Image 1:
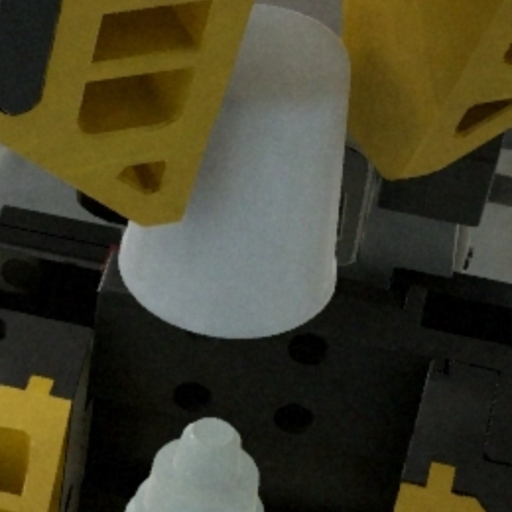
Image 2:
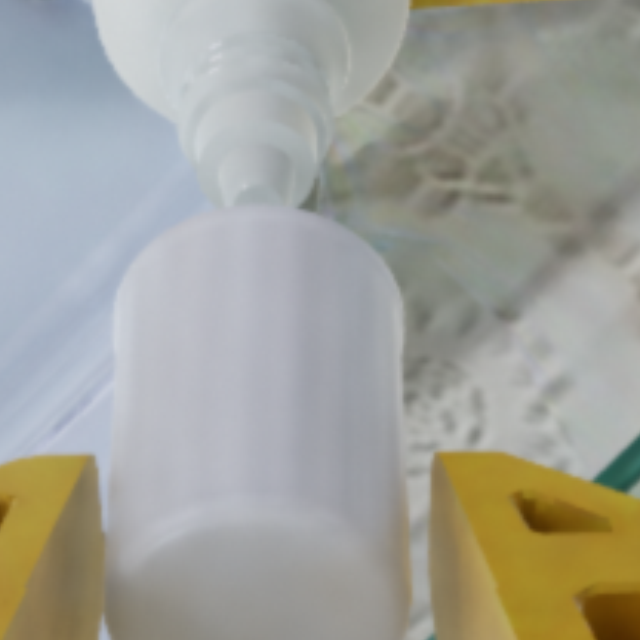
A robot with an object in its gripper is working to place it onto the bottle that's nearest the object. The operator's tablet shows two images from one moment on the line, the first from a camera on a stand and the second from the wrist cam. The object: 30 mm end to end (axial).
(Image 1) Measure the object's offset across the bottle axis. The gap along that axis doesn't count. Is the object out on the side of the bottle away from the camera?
Yes
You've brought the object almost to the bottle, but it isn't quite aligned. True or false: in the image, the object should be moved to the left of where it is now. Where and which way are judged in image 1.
False
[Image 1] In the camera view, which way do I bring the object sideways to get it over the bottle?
To the right
